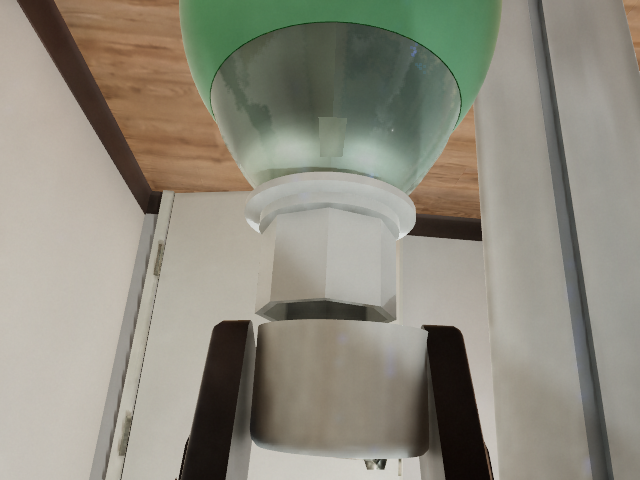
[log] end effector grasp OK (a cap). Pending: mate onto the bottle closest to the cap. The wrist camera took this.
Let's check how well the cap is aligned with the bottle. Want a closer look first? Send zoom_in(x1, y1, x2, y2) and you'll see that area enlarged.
zoom_in(170, 130, 520, 480)
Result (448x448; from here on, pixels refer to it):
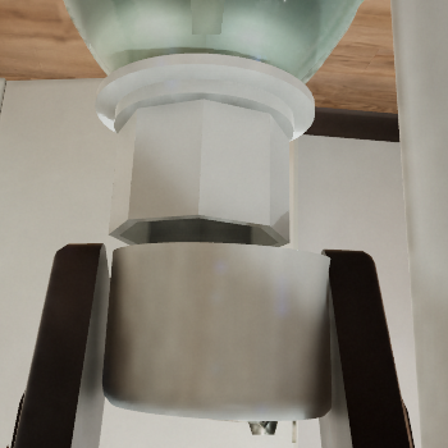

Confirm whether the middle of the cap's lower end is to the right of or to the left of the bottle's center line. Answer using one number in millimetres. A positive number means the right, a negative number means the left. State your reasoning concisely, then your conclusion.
Leading end at [221, 258], bottle at [199, 239]
Gap along the axis ≈ 2.0 mm
Pushed straight on, it lands at [222, 244]
Its miss has a component of 23.5 px to the right
Scale that way ≈ 7.26 px/mm
Offset = 23.5 / 7.26 = 3.2 mm
=> +3.2

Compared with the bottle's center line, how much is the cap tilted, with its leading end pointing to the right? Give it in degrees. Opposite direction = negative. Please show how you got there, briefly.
Leading end at [221, 258]
10 mm back along its center line: [219, 334]
If it were straight, that would be at [218, 333]
The difference has a component of 0.9 px to the right
At about 7.55 px/mm, that's 0.9 / 7.55 = 0.1 mm
Its tail end leans asin(0.1 / 10) = 1° that way, so its leading end points to the left
=> -1

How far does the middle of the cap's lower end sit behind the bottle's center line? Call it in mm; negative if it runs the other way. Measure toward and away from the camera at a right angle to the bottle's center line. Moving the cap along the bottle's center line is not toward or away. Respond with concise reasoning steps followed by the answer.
Leading end at [221, 258], bottle at [199, 239]
Gap along the axis ≈ 2.0 mm
Pushed straight on, it lands at [222, 244]
Its miss has a component of 3.2 px away from the viewer
Scale that way ≈ 1.67 px/mm
Offset = 3.2 / 1.67 = 1.9 mm
=> +1.9

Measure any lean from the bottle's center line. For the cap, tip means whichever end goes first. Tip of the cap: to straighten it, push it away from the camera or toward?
Away

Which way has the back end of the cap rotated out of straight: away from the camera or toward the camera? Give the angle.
Away from the camera, 5°
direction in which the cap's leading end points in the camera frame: [0.05, -0.95, 0.29]
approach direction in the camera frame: [0.06, -0.93, 0.38]
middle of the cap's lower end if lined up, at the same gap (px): [198, 254]
